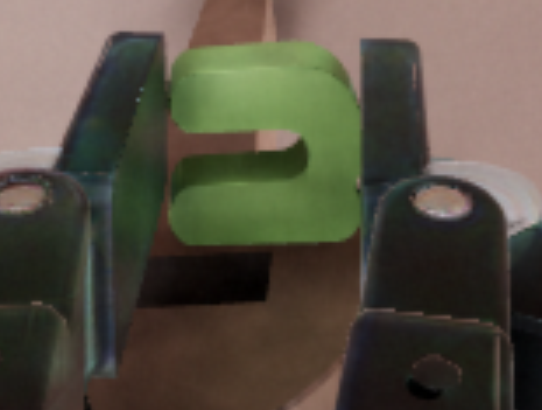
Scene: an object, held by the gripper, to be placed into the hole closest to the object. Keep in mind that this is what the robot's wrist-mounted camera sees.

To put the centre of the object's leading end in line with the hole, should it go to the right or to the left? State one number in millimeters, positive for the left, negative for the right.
13.3
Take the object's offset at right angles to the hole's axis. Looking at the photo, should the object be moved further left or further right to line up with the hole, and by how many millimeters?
Further left, 13.3 mm
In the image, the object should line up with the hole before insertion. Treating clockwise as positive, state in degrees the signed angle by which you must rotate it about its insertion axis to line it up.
+9°
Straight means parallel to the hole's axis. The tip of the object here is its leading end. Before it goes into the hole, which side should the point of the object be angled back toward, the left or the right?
It should be angled back toward the right.
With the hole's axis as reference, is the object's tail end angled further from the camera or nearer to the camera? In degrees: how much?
further, 8°
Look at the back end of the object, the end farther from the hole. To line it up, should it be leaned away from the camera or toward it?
Toward it
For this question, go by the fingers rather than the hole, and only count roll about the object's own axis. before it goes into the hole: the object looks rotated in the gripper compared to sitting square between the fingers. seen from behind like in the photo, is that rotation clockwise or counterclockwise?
counterclockwise
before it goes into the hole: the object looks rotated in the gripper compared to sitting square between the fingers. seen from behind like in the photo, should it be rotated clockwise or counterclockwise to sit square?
clockwise
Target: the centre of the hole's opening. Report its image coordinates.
(172, 280)
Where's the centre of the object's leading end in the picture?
(270, 230)
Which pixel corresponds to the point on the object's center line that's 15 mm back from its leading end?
(265, 117)
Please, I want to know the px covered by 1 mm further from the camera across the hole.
5.4
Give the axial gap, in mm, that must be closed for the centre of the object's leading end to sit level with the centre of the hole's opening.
5.7 mm
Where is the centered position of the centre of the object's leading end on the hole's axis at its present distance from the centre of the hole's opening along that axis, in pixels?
(166, 242)
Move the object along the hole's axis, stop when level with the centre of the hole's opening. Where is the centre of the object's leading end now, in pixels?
(275, 268)
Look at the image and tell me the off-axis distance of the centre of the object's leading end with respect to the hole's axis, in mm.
13.4 mm
